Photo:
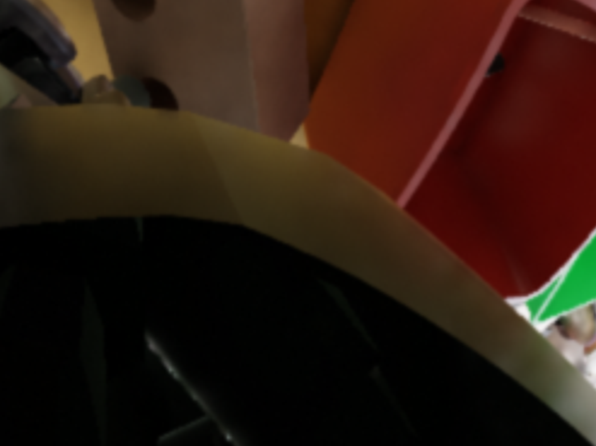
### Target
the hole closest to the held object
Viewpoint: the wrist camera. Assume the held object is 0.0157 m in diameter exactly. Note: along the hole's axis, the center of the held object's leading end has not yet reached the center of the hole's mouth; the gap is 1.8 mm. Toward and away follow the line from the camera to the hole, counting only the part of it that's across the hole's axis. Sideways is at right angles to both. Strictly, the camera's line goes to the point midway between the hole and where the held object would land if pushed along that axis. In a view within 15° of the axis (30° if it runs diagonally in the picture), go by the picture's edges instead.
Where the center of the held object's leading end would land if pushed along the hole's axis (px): [135, 90]
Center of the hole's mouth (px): [155, 99]
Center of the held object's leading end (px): [132, 93]
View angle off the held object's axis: 46°

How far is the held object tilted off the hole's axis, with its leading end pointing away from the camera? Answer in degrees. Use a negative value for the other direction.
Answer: 5

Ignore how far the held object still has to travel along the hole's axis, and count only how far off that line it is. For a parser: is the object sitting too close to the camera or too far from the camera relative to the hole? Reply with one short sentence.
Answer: It is too far from the camera.

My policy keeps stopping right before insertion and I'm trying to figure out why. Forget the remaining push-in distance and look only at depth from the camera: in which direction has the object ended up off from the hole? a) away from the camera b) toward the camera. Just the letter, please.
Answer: a
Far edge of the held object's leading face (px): [120, 104]

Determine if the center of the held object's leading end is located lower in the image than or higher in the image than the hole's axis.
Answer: Higher

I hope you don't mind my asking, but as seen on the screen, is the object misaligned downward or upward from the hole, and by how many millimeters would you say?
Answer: Upward, 6.9 mm
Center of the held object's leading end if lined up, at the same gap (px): [152, 102]
